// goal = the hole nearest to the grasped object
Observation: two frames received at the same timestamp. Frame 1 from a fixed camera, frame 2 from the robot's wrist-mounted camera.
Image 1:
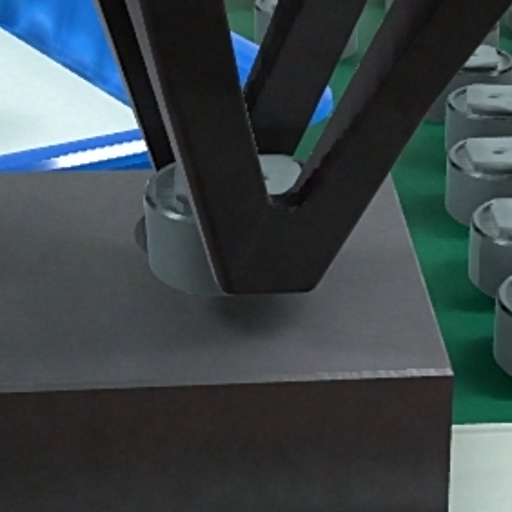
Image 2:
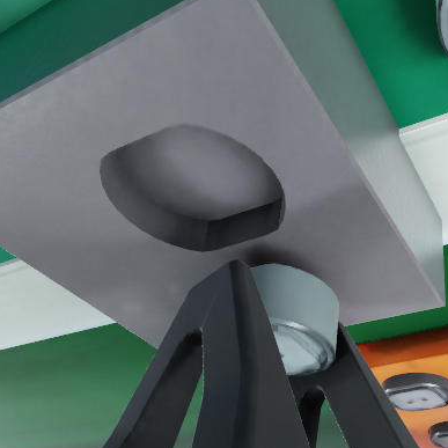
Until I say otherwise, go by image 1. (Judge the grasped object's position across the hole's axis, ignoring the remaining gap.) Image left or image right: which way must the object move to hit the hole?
Image left
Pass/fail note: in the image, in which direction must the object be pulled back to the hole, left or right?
Left
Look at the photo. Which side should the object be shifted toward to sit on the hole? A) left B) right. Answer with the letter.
A
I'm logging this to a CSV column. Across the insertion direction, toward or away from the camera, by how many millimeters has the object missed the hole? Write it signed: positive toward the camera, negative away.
26.4
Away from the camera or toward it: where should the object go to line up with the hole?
Away from it
